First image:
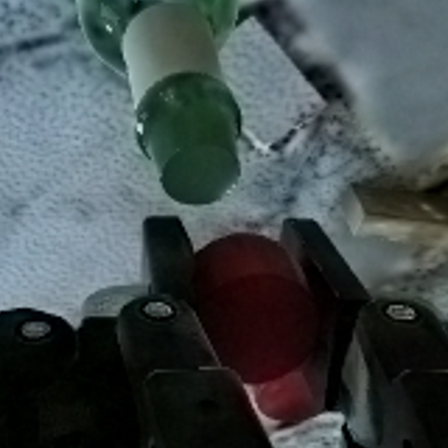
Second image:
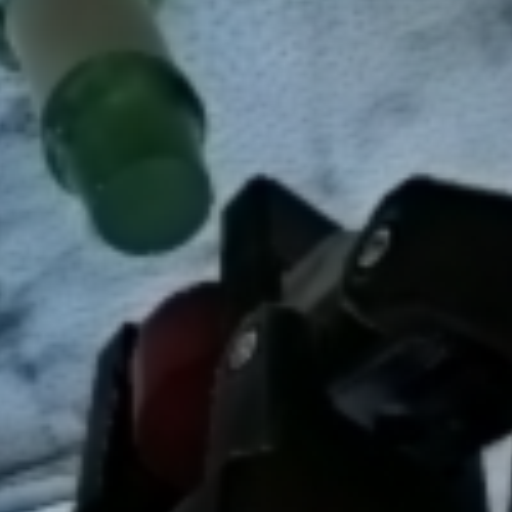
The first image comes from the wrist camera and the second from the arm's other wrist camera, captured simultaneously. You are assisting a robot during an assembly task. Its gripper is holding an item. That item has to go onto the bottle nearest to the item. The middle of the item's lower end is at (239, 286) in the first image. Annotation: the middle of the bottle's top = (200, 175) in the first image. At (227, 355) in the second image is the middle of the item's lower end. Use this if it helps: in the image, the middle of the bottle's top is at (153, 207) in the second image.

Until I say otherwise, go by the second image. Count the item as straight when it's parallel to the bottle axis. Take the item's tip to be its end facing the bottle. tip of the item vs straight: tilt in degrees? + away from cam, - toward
+9°
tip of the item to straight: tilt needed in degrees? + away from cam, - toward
-9°
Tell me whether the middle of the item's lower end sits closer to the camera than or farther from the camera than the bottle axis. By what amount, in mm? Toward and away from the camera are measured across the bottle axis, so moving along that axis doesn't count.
2 mm closer
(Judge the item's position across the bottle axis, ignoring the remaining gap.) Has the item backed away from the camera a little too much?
No
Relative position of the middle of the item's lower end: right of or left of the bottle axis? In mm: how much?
2 mm right
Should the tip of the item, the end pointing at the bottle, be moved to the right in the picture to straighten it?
No
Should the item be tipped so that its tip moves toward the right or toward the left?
Its tip should move toward the left.
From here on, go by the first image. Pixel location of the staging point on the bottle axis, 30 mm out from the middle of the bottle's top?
(223, 271)
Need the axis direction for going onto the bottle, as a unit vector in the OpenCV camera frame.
[-0.05, -0.62, 0.78]
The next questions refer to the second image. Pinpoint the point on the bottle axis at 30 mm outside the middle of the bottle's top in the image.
(208, 346)
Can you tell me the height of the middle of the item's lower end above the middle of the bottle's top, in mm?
34
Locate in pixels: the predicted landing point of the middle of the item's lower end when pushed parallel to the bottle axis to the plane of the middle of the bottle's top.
(162, 194)
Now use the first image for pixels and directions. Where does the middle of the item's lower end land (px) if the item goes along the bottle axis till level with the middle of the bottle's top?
(211, 174)
